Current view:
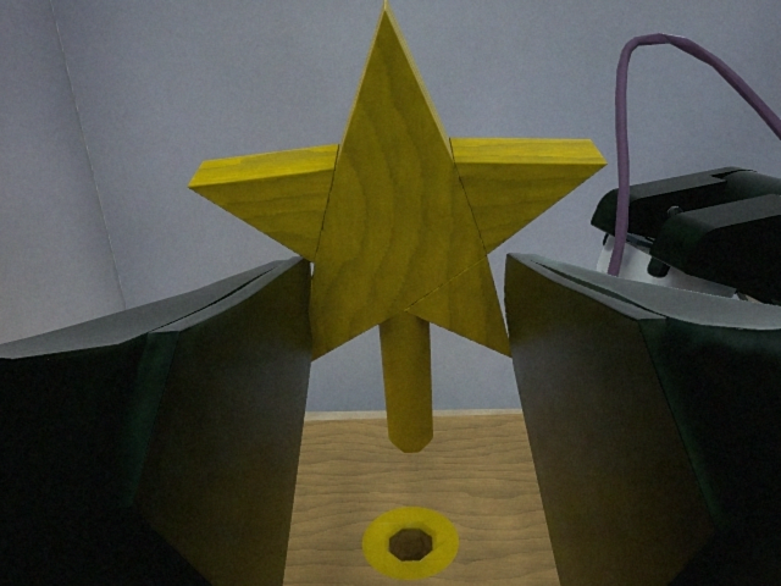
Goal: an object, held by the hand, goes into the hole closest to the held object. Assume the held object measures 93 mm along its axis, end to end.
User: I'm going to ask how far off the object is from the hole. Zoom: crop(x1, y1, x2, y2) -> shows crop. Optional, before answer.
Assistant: crop(230, 226, 590, 586)
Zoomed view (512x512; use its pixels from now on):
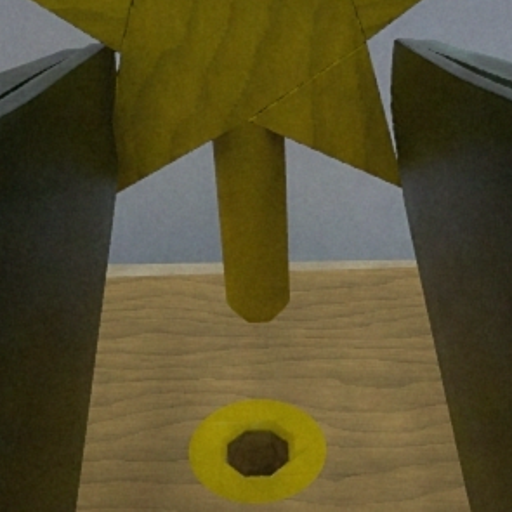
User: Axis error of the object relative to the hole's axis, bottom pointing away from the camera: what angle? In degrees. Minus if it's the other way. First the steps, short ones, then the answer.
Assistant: If it were straight, the object would be seen about 54° from end-on
It's seen about 42° from end-on
Its rear end leans 54 - 42 = 12° closer to the camera, so its bottom points farther from the camera
Final answer: 12
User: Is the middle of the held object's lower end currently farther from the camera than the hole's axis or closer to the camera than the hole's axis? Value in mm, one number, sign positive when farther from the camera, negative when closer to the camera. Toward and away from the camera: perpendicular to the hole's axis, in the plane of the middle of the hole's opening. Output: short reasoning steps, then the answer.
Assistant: Bottom at (258, 304), hole at (257, 447)
Gap along the axis ≈ 29.7 mm
Pushed straight in, it lands at (267, 446)
Its miss has a component of 0.6 px farther from the camera
Scale that way ≈ 4.31 px/mm
Offset = 0.6 / 4.31 = 0.1 mm
Final answer: 0.1
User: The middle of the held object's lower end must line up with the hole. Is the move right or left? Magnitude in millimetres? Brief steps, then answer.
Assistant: Bottom at (258, 304), hole at (257, 447)
Gap along the axis ≈ 29.7 mm
Pushed straight in, it lands at (267, 446)
Its miss has a component of 9.9 px right
Scale that way ≈ 5.74 px/mm
Offset = 9.9 / 5.74 = 1.7 mm
Final answer: 1.7 mm left
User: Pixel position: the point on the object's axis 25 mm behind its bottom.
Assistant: (251, 186)
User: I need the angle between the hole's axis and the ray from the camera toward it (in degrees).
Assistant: 46
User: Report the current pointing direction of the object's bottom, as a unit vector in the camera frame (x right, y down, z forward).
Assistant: [0.06, 0.82, 0.57]
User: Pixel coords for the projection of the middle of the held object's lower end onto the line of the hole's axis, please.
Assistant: (248, 306)
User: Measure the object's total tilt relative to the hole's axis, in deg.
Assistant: 12
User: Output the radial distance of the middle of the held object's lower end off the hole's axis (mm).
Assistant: 1.7
